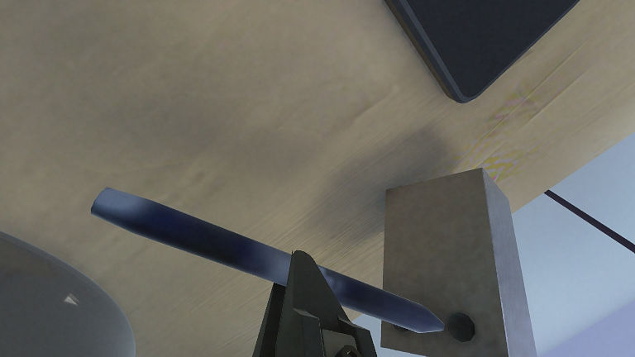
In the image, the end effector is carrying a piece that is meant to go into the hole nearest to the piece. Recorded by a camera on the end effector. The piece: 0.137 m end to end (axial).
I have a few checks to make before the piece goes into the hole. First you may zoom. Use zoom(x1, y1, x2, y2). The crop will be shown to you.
zoom(370, 227, 500, 357)
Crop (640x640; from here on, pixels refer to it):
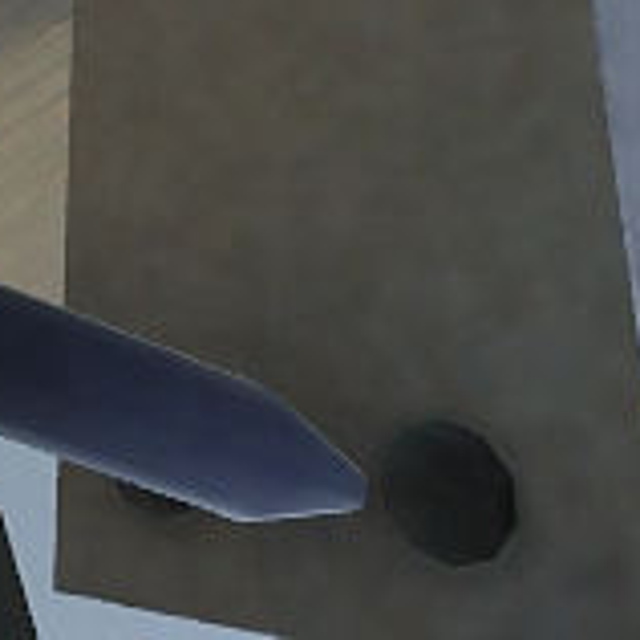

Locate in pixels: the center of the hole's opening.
(446, 491)

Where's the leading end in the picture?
(353, 489)

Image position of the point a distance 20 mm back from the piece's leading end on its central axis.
(180, 424)

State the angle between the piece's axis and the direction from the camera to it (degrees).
43

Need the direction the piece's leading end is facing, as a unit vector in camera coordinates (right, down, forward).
[0.86, 0.42, 0.28]

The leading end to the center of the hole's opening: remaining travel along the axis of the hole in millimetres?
16.7 mm

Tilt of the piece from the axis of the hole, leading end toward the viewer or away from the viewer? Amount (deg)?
19° toward

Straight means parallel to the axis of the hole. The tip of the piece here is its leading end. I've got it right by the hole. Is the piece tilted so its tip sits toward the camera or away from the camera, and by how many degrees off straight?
Tip toward the camera, 19°

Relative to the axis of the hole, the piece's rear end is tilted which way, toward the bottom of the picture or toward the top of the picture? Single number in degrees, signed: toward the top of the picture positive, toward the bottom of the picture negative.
+5

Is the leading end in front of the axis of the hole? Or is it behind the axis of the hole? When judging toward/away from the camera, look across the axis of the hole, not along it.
behind

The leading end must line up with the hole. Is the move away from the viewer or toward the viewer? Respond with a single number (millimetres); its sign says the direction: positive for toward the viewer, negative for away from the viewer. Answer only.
+1.7
